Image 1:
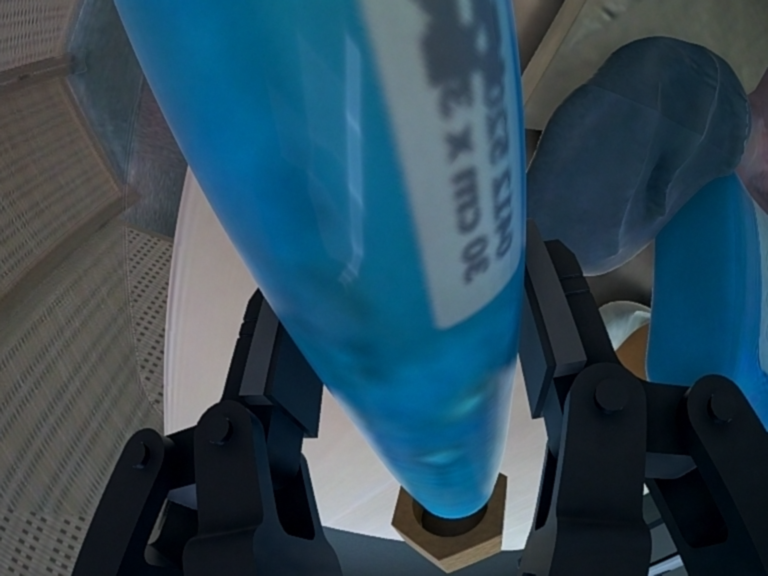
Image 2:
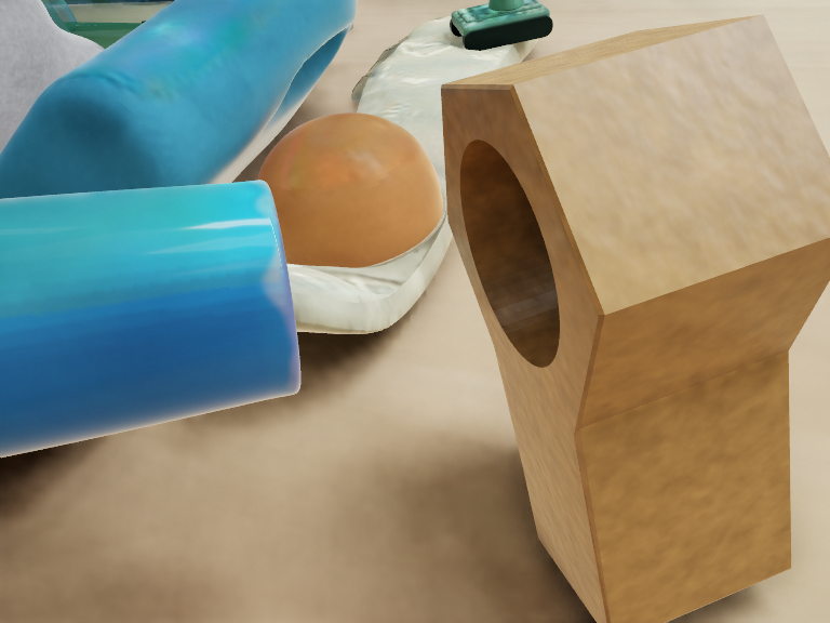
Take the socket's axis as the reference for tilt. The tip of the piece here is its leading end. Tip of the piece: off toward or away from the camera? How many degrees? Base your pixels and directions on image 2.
Away, 5°
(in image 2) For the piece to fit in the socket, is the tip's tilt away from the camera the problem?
Yes
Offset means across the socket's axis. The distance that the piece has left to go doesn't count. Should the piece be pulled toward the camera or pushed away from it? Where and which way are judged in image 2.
pulled
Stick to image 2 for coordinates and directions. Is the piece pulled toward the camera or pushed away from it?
pushed
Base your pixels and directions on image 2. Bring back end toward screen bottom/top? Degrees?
Toward screen bottom, 9°
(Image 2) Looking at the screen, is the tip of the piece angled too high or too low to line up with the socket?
Too low
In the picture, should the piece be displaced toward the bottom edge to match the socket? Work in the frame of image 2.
Yes
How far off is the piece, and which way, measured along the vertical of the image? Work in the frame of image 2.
7.6 mm toward the top
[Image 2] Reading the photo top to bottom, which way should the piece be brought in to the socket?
Toward the bottom
